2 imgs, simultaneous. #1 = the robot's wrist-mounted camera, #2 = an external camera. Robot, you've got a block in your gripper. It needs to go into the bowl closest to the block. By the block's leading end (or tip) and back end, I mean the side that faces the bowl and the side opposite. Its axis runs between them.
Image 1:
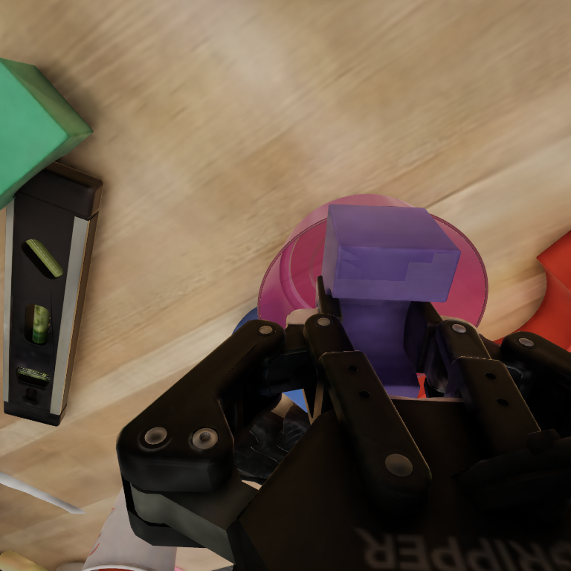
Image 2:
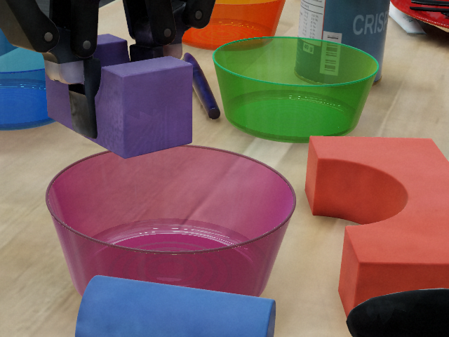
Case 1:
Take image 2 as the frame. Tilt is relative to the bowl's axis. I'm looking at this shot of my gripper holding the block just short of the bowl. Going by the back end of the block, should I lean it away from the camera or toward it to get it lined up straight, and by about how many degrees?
Toward the camera, 2.6°
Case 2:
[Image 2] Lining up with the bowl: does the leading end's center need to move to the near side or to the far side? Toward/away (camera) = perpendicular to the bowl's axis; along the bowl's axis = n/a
near side
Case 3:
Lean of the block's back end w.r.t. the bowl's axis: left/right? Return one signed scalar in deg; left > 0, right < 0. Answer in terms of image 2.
1.3
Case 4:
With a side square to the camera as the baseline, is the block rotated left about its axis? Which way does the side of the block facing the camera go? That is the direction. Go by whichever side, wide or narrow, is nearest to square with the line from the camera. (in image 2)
no
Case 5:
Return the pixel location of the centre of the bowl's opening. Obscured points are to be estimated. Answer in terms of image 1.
[370, 312]
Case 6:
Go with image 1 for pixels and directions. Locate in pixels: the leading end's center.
[363, 288]
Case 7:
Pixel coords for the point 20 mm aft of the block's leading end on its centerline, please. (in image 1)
[370, 315]
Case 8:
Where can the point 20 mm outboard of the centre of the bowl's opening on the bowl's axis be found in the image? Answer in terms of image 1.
[376, 338]
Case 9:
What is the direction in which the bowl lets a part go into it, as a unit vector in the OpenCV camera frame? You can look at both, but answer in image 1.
[0.02, -0.56, 0.83]
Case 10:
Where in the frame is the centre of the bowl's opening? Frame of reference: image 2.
[172, 191]
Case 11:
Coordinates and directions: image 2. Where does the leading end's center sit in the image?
[117, 129]
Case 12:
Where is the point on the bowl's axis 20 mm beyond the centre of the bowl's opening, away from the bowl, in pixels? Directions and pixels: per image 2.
[172, 152]
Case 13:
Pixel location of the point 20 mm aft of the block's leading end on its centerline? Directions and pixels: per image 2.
[115, 90]
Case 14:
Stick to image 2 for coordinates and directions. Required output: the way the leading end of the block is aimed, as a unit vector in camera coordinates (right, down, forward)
[-0.02, 0.93, 0.37]
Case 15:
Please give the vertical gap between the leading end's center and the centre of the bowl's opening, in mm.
23.5
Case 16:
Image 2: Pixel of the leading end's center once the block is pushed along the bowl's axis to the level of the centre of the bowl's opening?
[117, 173]
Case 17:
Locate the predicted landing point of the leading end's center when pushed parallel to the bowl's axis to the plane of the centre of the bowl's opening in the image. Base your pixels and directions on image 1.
[356, 260]
